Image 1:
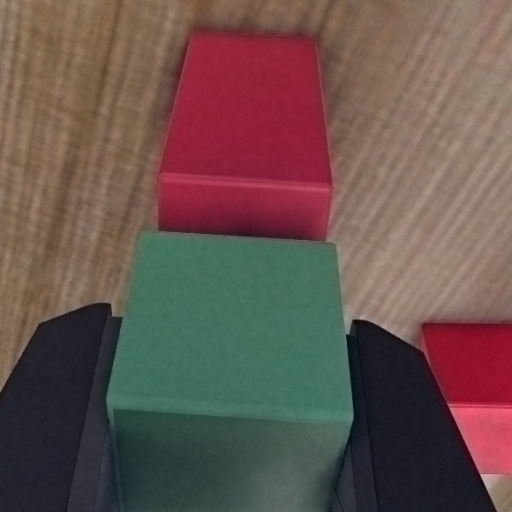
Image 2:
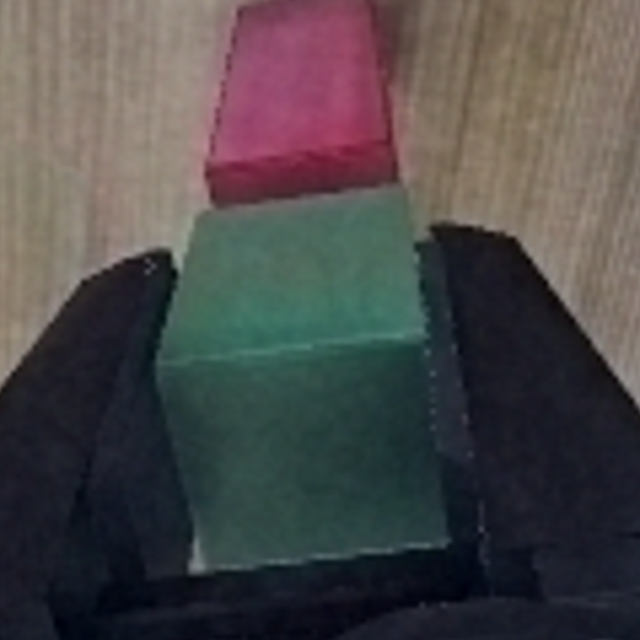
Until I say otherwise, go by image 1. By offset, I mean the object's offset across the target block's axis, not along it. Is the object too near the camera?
No
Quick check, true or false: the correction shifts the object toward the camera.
True
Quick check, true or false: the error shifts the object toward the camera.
False
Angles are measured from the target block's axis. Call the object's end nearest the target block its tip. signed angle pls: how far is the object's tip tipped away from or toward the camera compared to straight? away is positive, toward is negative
-5°
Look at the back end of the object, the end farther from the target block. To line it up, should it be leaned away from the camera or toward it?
Toward it
